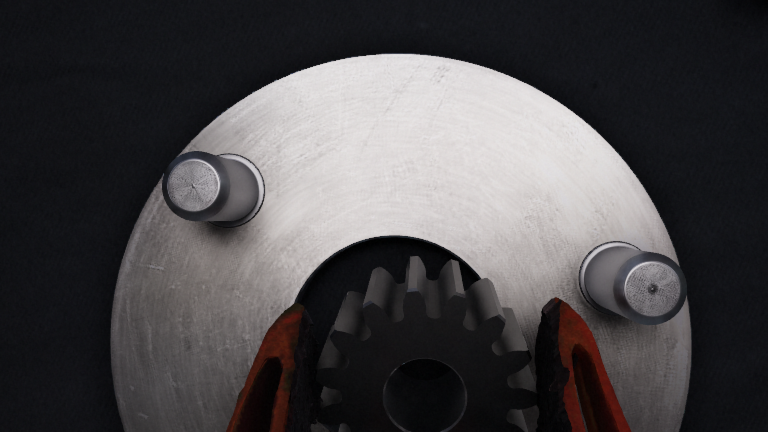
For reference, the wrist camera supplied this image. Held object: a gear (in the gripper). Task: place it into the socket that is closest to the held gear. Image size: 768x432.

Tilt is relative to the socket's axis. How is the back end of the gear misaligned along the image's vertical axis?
Tilted down
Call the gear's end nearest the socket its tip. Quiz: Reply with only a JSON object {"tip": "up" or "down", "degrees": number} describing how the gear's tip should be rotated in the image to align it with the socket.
{"tip": "down", "degrees": 10.7}
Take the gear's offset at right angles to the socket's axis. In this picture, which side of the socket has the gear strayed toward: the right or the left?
It has strayed toward the right.
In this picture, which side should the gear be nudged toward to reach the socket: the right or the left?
It should be nudged toward the left.
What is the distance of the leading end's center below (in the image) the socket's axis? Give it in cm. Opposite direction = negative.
-0.07
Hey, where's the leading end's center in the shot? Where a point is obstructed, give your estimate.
(424, 347)
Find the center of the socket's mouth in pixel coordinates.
(394, 344)
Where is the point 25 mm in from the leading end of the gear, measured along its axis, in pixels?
(424, 396)
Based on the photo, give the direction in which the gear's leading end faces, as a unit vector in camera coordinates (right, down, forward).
[0.06, -0.18, 0.98]
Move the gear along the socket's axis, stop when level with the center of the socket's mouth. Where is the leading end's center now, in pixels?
(424, 341)
